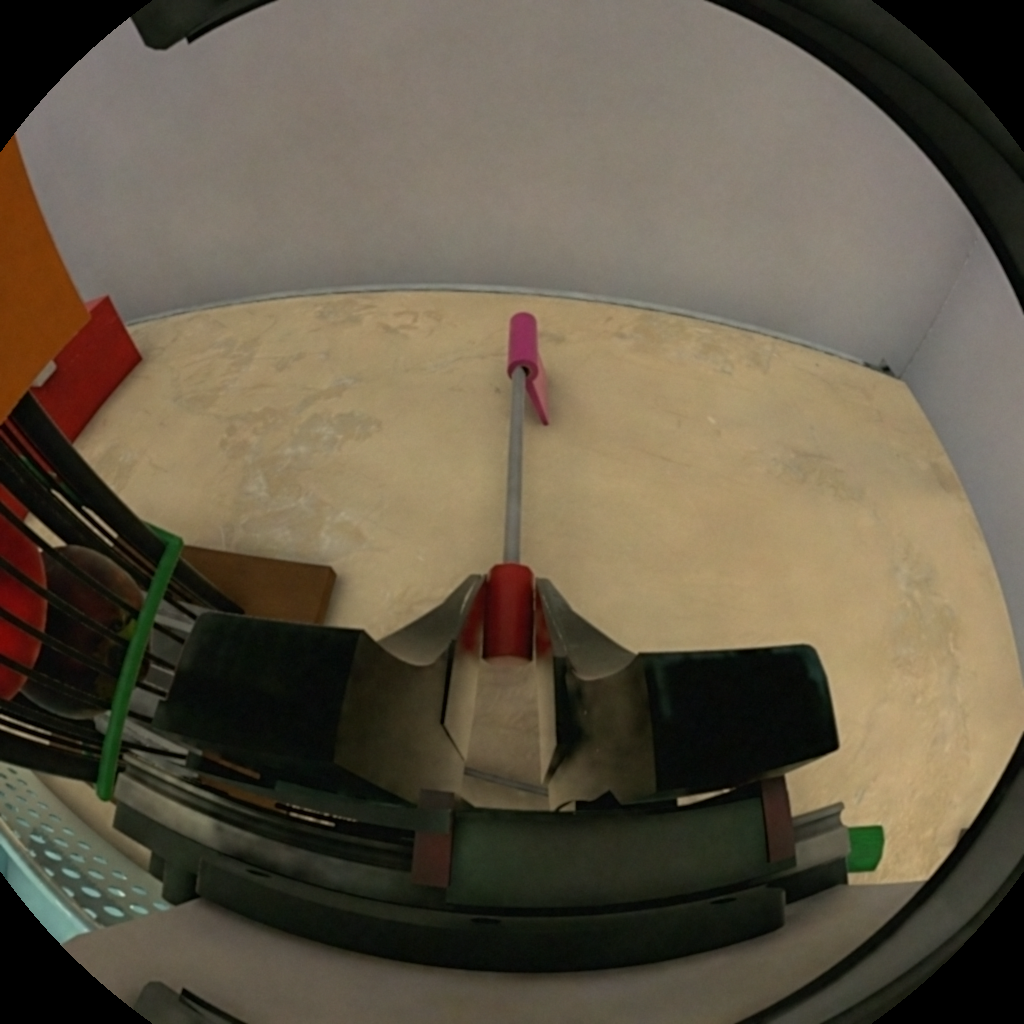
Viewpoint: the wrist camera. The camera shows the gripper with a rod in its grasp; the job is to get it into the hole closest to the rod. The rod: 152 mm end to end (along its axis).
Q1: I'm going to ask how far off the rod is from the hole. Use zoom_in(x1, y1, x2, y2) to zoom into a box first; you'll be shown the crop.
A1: zoom_in(460, 330, 560, 430)
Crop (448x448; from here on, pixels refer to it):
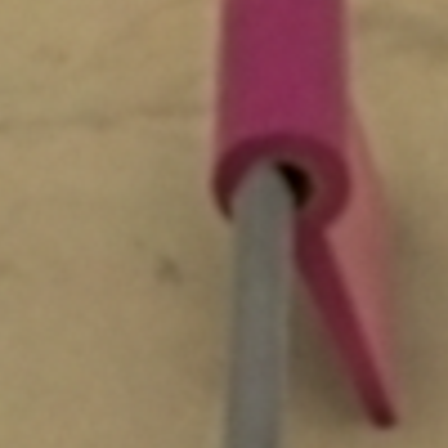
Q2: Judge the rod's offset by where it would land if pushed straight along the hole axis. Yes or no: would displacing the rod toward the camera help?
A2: No
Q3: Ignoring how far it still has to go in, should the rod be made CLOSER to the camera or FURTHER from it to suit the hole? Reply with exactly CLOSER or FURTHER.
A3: FURTHER
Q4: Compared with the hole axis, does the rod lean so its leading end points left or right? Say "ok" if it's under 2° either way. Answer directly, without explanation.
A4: ok
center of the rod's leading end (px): (264, 167)
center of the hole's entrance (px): (281, 187)
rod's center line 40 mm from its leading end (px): (255, 397)
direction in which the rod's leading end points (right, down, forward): [0.03, -0.83, 0.55]
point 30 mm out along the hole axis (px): (280, 351)
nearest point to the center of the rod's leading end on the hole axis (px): (281, 194)
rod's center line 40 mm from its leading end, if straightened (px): (259, 395)
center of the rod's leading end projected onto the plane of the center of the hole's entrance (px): (264, 160)
